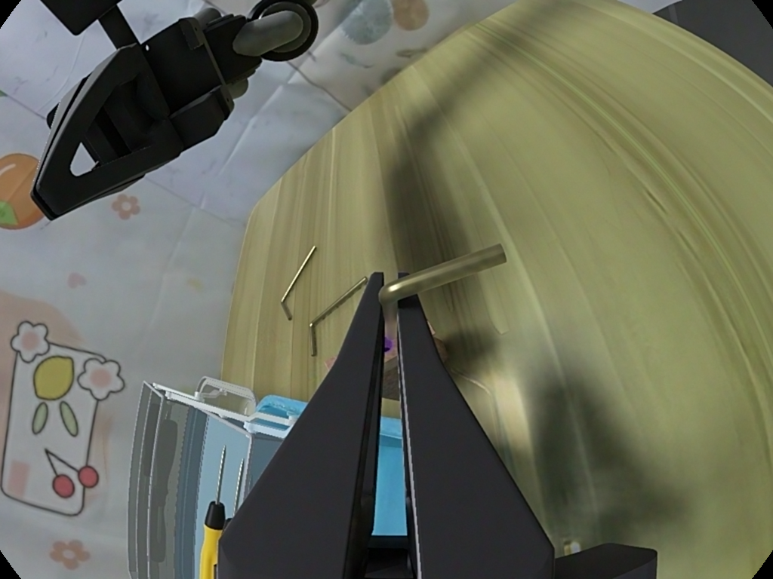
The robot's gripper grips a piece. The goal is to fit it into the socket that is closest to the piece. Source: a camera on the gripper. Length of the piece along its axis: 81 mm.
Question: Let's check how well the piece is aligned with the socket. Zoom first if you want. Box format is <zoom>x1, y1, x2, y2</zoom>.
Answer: <zoom>340, 290, 440, 390</zoom>
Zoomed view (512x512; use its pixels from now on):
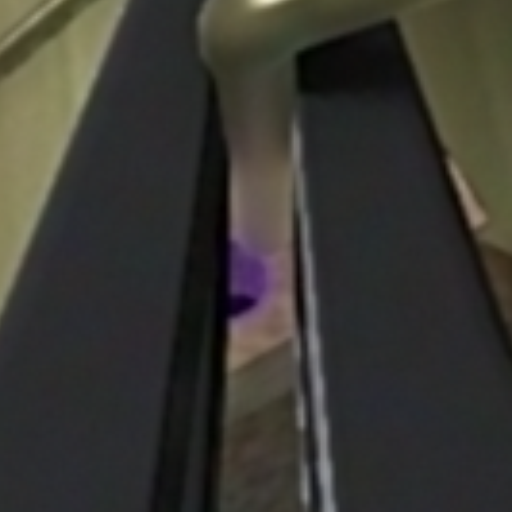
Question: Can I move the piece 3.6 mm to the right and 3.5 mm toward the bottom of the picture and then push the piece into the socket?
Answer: Not yet. That move goes the wrong way. Tilt the piece's rear end 3.6° toward the top of the picture, pivoting on its leading end. Move the piece 3.6 mm to the left and 3.5 mm toward the bottom of the picture. Then guide it straight in.
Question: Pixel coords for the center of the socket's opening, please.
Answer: x=225, y=279
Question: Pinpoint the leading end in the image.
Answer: x=265, y=231
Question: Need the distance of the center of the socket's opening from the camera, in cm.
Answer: 14.5 cm
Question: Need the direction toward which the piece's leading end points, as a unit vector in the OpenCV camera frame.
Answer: [0.02, 0.28, 0.96]
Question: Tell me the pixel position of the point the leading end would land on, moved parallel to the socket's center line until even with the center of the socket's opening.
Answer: x=266, y=240
